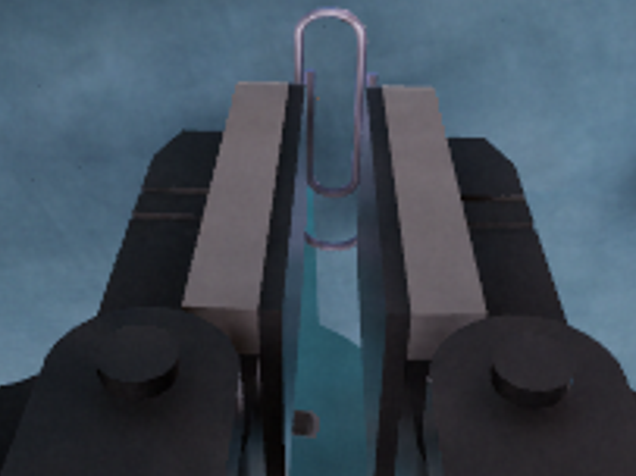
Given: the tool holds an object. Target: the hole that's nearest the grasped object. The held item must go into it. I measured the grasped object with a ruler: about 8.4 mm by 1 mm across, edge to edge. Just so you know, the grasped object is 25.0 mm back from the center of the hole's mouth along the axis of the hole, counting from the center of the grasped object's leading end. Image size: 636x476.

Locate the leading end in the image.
[330, 250]
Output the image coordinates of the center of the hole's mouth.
[270, 419]
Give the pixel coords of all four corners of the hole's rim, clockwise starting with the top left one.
[227, 401], [314, 413], [314, 436], [225, 424]
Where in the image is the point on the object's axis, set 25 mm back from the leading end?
[335, 41]
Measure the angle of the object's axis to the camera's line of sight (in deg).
54°
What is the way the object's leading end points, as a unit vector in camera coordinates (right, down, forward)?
[-0.03, 0.86, 0.50]
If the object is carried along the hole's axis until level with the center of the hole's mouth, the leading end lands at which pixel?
[292, 388]
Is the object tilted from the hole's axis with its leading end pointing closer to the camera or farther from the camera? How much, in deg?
closer, 5°
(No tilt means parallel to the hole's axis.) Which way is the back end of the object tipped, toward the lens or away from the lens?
Away from the lens
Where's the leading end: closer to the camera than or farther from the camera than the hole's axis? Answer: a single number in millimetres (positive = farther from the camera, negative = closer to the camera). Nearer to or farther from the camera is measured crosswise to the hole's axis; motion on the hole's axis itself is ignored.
6
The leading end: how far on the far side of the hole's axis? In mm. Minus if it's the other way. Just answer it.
6
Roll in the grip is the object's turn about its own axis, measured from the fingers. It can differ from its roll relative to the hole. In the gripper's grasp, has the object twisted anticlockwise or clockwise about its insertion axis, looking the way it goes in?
Clockwise
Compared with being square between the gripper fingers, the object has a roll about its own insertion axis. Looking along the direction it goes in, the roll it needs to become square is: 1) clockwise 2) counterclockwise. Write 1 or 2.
2
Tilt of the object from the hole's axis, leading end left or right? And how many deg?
right, 12°
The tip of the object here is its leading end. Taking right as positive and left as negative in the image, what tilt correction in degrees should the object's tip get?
-12°
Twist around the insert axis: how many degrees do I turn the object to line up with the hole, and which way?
6°, counterclockwise
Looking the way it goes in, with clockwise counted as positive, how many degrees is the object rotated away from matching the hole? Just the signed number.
+6
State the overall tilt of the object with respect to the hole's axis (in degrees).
13°
